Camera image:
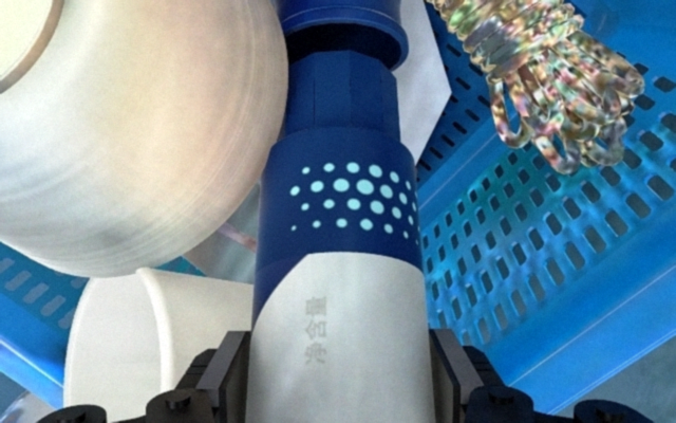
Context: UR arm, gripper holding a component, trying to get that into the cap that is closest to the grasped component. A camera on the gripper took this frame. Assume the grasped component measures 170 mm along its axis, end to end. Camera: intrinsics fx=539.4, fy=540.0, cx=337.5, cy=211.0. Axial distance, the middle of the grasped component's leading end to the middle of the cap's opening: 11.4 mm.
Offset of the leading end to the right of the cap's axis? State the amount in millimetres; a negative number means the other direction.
-0.5

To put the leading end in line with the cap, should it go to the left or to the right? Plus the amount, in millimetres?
0.5 mm right

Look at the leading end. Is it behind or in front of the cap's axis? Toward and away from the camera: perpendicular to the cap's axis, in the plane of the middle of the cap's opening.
Behind

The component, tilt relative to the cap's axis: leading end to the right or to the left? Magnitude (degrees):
0°

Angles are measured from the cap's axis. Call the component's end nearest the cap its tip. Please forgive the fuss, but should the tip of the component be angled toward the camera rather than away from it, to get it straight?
Yes

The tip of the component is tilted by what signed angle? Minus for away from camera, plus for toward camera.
-16°
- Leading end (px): (337, 91)
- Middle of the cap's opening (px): (338, 55)
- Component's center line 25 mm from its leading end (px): (337, 153)
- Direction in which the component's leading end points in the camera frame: [-0.01, -0.90, 0.44]
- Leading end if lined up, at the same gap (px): (338, 87)
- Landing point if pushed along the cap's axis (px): (336, 61)
